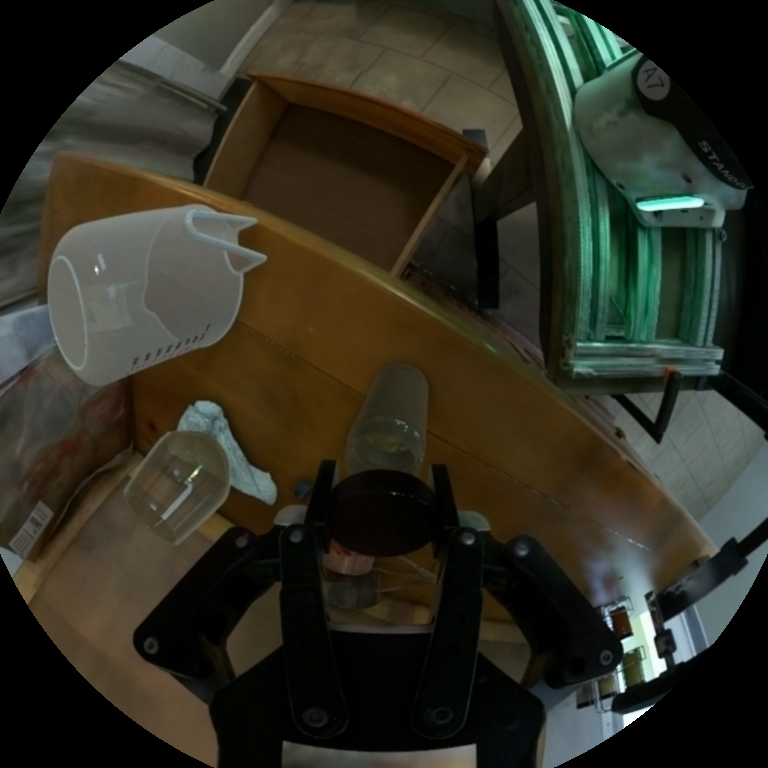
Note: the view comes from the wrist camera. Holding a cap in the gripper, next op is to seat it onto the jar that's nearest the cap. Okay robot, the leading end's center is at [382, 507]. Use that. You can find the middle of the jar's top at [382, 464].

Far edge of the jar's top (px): [376, 490]
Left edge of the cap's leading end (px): [329, 499]
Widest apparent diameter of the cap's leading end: 106 px
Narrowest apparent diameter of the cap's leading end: 68 px
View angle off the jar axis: 42°
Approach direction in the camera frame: [0.15, -0.43, 0.89]
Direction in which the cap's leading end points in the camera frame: [0.01, -0.43, 0.90]
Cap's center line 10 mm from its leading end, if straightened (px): [378, 526]
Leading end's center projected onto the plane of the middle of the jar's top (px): [391, 462]

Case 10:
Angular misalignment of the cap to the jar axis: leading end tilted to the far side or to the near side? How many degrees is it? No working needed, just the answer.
1° to the far side

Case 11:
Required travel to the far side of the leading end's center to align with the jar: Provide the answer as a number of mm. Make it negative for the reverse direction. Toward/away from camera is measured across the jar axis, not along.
+3

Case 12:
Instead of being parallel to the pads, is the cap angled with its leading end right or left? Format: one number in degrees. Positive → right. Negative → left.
0
